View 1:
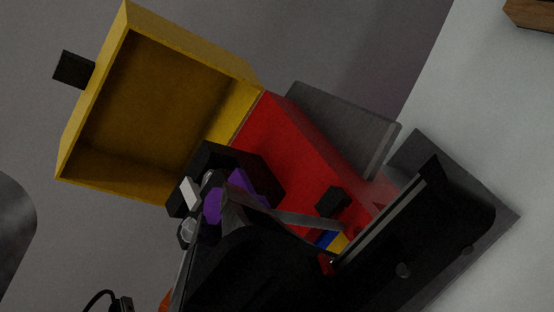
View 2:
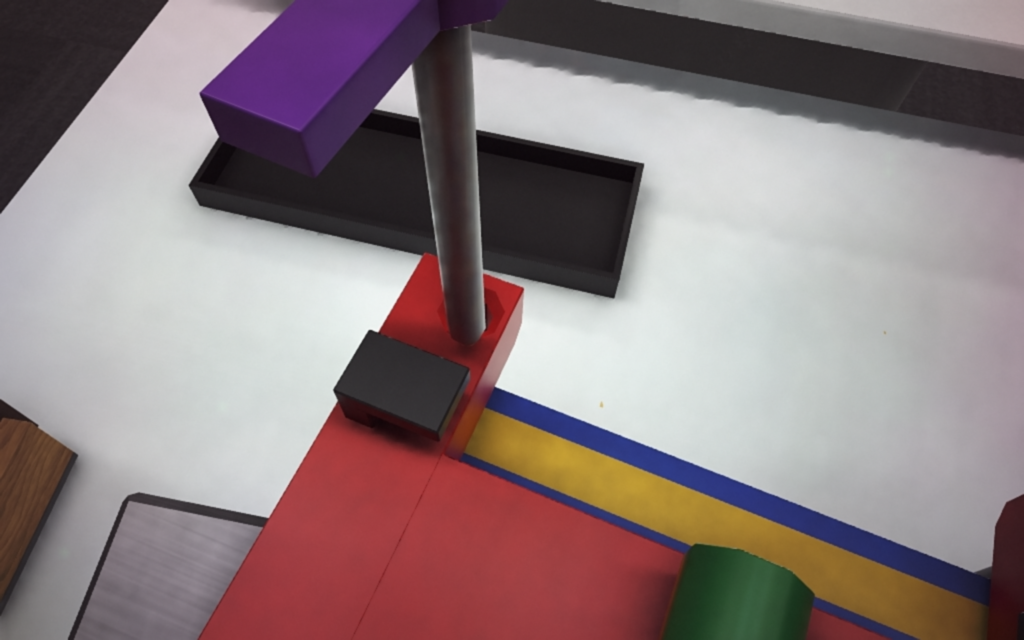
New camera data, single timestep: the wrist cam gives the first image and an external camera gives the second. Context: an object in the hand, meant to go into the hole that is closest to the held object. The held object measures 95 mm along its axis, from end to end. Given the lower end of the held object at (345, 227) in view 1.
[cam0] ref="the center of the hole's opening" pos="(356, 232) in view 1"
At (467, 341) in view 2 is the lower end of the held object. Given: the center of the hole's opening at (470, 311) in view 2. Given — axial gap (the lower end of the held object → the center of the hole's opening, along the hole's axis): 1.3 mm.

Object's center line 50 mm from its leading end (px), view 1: (286, 217)
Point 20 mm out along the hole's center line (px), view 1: (333, 229)
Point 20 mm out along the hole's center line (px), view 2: (467, 246)
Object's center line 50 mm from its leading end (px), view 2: (447, 128)
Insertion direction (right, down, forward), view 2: [-0.02, 0.50, 0.86]
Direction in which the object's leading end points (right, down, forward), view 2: [-0.01, 0.52, 0.85]
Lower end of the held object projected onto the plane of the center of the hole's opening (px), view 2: (468, 345)
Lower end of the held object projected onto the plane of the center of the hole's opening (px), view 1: (347, 227)

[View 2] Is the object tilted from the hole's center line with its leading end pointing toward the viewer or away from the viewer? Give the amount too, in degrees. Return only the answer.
Toward, 1°

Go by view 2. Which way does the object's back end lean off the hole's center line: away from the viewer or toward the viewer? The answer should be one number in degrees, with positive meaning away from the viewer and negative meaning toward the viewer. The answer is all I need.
+1

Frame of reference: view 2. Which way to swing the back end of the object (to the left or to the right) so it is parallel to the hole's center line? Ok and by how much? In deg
Right, 1°

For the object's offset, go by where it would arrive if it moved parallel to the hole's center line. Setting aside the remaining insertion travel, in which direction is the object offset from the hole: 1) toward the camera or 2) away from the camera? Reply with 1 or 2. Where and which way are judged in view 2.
1

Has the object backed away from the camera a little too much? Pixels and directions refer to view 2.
No

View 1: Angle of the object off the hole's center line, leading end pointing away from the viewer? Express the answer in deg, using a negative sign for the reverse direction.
+1

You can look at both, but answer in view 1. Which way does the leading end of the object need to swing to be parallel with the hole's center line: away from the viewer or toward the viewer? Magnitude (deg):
Toward, 1°
